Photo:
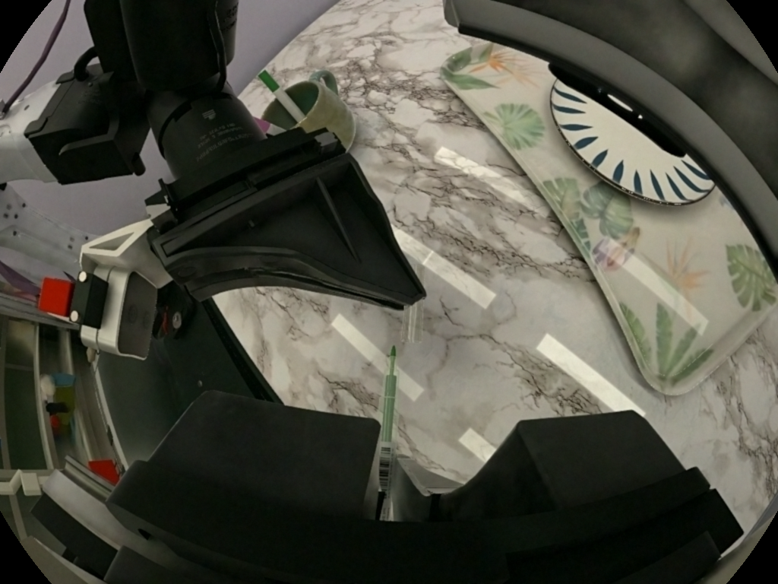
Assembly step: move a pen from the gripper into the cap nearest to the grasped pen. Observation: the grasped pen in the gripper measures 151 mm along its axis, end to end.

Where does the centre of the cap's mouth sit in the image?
(411, 341)
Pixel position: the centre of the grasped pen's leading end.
(393, 345)
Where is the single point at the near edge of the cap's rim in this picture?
(411, 340)
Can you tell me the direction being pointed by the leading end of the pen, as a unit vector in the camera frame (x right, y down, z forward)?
[0.08, -0.88, 0.46]
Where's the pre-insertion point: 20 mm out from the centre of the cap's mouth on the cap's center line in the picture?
(408, 380)
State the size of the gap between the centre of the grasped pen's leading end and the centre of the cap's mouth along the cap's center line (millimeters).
2.5
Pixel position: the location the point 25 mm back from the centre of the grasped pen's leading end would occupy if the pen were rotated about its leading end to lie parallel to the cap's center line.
(389, 394)
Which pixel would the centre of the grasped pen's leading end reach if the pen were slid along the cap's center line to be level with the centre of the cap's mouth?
(394, 340)
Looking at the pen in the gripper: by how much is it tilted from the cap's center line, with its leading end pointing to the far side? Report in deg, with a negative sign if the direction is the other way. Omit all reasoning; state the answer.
10
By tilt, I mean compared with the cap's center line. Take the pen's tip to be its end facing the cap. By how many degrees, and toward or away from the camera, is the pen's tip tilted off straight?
10 degrees, away from the camera.
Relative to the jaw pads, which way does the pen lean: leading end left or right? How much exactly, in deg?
0°
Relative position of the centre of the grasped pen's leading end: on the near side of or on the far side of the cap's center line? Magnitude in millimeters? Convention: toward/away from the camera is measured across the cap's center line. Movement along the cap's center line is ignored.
Unclear from this view: somewhere between 10.0 mm to the near side and 4.0 mm to the far side. A closer look or another angle would help.
